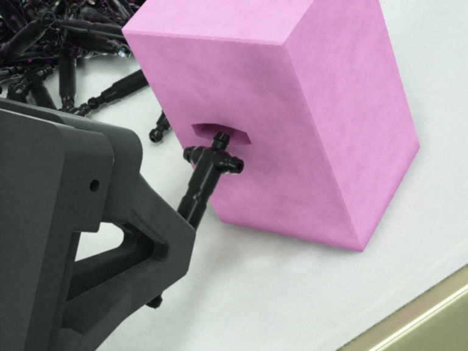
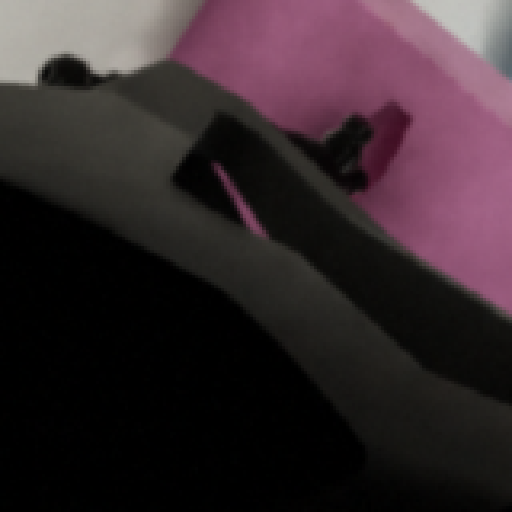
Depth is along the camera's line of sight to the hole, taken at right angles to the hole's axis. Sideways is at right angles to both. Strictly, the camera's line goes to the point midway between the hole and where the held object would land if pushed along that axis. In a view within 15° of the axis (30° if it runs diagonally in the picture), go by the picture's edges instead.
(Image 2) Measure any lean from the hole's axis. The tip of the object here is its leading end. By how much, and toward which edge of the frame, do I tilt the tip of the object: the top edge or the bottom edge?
19° toward the top edge
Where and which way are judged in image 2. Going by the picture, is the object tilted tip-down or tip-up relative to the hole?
tip-down
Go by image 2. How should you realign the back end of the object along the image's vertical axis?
Tilt it down
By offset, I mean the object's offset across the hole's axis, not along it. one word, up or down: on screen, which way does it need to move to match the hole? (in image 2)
up
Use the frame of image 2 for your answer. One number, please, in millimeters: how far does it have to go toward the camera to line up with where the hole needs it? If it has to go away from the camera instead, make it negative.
+1.2 mm
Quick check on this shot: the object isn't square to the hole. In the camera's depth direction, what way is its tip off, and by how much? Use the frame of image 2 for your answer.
Toward the camera, 11°
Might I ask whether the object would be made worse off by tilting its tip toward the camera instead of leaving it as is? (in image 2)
Yes
